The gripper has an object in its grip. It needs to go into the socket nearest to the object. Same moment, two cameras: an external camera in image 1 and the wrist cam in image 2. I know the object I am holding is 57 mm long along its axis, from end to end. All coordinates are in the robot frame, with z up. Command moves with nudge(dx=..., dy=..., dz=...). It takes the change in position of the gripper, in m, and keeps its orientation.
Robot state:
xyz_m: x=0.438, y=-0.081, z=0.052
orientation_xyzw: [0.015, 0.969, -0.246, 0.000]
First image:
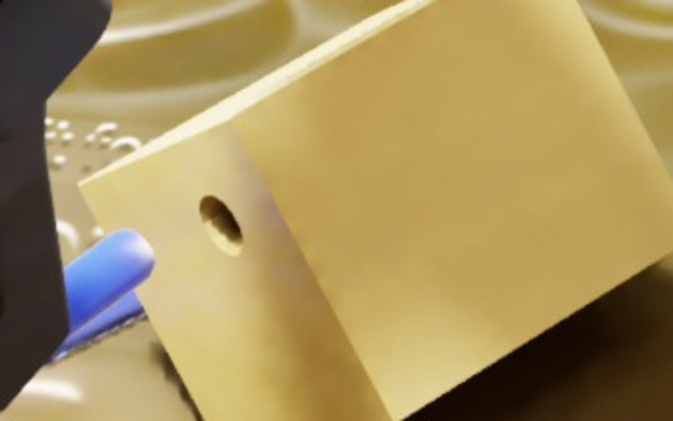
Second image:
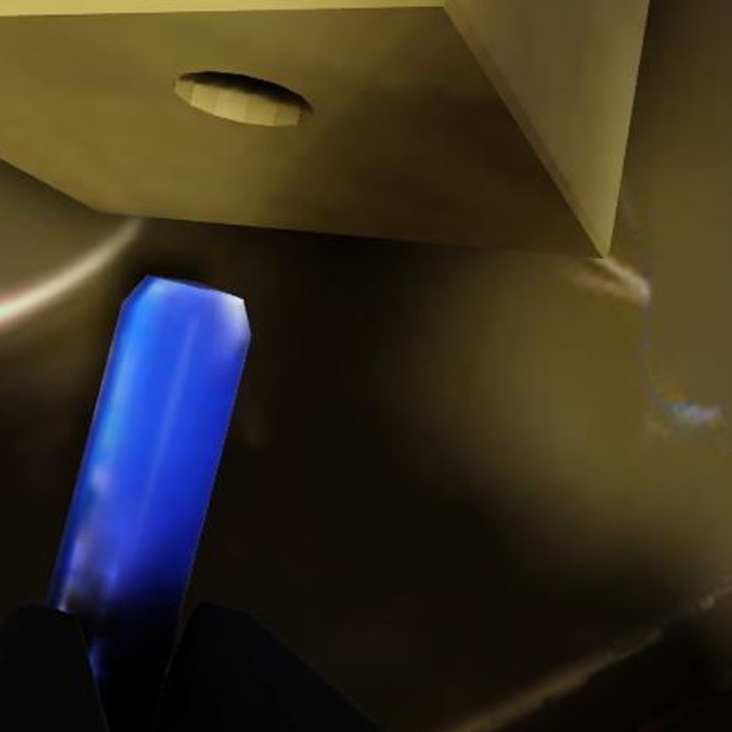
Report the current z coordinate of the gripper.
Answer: 0.052 m
